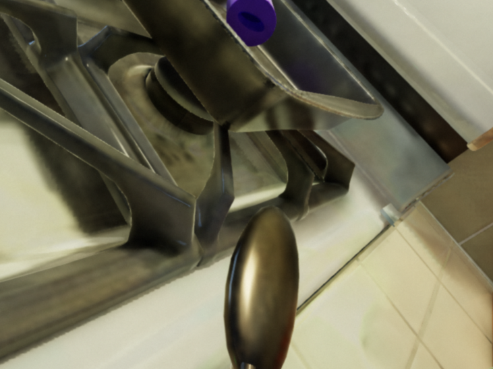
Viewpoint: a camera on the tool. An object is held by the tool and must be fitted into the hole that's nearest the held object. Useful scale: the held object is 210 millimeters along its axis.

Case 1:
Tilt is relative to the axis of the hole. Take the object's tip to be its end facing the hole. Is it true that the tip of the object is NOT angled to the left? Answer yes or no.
yes
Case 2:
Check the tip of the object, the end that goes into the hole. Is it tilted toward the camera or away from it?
Away from it
